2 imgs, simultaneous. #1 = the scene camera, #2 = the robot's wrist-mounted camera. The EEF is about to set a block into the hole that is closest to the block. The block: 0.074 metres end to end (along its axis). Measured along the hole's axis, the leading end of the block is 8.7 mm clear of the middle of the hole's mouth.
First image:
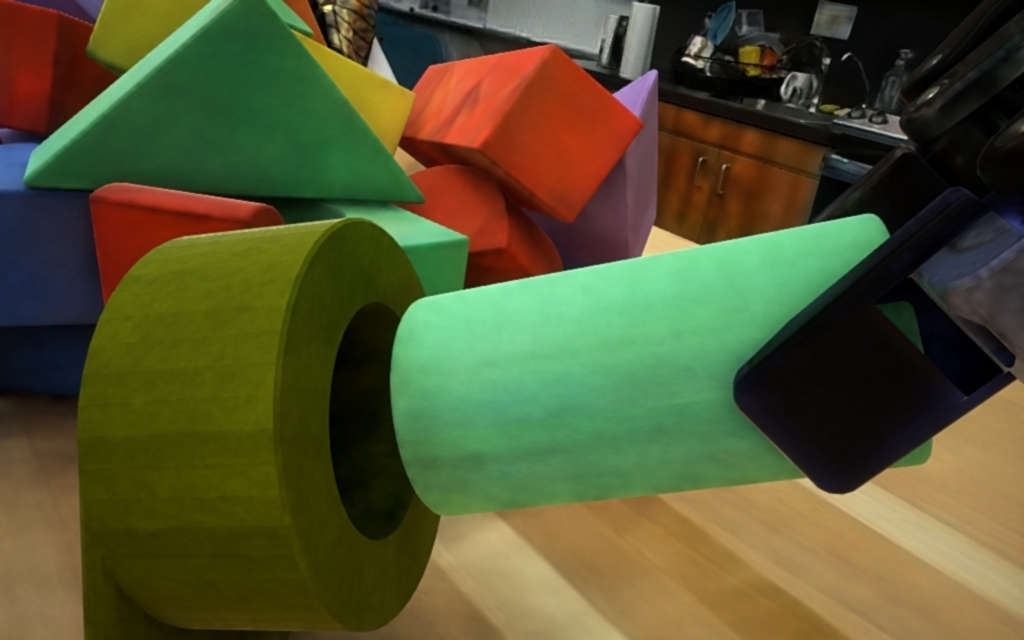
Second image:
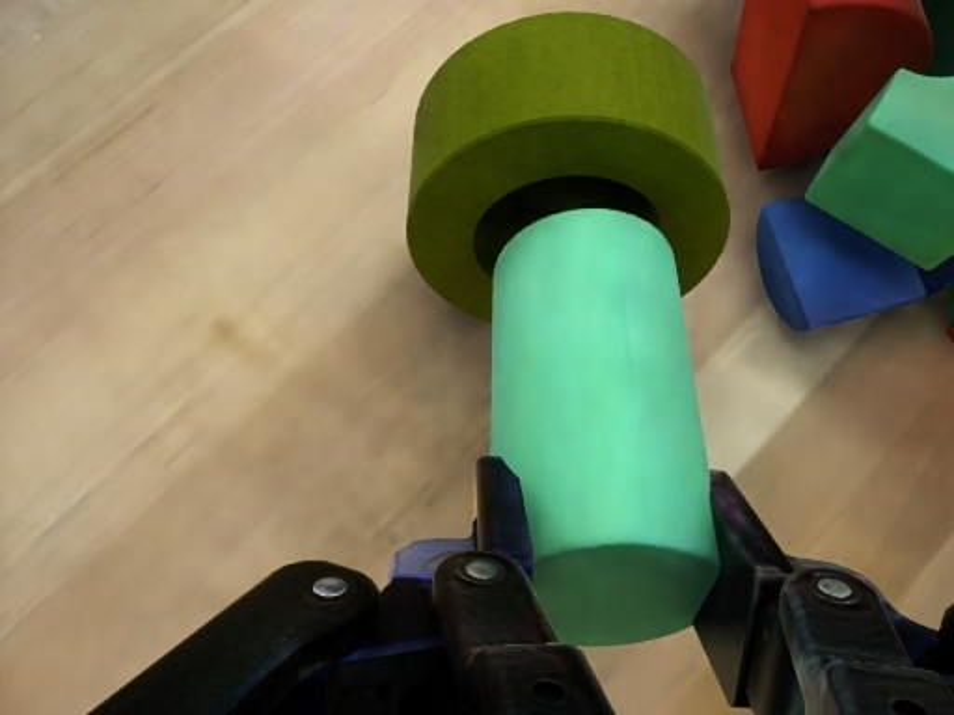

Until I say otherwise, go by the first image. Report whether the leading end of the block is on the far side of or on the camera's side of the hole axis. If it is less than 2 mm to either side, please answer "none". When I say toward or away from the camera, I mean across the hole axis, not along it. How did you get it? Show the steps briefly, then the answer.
The first image: leading end at (435, 405), hole at (382, 418)
The second image: leading end at (582, 272), hole at (566, 241)
Let g be the gap along the axis, d the offset away from the first image's camera, and s the offset downward in the first image
s ≈ -1.7 mm
In the first image it looks 9.0 mm out along the axis: 0.92 g + 0.4 d = 9.0
In the second image it looks 3.0 mm across the axis (right is positive): 0.83 d - 0.56 s = 3.0
Solving: g = 8.7 mm, d = 2.5 mm
Final answer: Far side

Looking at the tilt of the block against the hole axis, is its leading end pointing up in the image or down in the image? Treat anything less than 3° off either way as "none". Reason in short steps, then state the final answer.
Leading end at (435, 405)
50 mm back along its center line: (734, 360)
If it were straight, that would be at (738, 389)
The difference has a component of 29.3 px up in the image
At about 6.5 px/mm, that's 29.3 / 6.5 = 4.5 mm
Its back end leans asin(4.5 / 50) = 5° that way, so its leading end points down in the image
Final answer: Down

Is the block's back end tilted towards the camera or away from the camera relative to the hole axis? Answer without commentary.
Towards

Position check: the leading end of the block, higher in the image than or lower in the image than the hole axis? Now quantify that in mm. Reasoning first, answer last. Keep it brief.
Leading end at (435, 405), hole at (382, 418)
Gap along the axis ≈ 8.7 mm
Pushed straight in, it lands at (387, 407)
Its miss has a component of 10.3 px up in the image
Scale that way ≈ 5.87 px/mm
Offset = 10.3 / 5.87 = 1.8 mm
Final answer: Higher, 1.8 mm
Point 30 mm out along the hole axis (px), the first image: (554, 409)
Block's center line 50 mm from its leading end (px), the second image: (598, 474)
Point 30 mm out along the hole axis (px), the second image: (572, 357)
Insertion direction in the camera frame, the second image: [0.02, -0.82, 0.57]
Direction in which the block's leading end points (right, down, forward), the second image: [0.02, -0.76, 0.65]
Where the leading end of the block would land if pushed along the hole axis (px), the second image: (580, 240)

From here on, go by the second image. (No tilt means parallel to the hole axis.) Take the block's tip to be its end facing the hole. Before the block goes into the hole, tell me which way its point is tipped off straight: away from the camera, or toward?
Away
